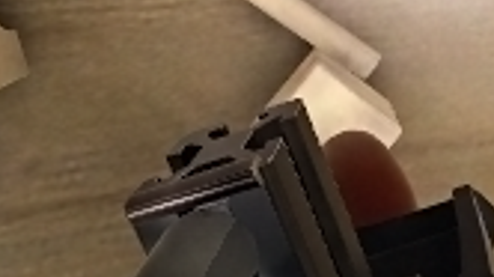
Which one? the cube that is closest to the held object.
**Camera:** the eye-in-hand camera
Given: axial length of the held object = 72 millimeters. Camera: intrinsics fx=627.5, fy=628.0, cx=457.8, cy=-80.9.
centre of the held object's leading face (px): [349, 166]
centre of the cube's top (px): [322, 146]
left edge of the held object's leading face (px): [310, 176]
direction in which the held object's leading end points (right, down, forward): [-0.35, -0.05, 0.93]
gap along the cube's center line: 19 mm
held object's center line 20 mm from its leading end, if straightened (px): [355, 202]
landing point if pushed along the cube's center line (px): [344, 139]

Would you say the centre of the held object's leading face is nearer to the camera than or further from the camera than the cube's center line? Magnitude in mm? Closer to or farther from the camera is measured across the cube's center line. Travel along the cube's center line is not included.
nearer, 1 mm

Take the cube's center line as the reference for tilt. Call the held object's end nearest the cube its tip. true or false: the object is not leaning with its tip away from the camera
true

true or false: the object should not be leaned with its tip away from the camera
false

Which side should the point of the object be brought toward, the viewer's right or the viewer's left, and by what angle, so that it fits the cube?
The viewer's right, 6.7°

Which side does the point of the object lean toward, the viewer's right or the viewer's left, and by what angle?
The viewer's left, 6.7°
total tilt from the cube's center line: 8.7°
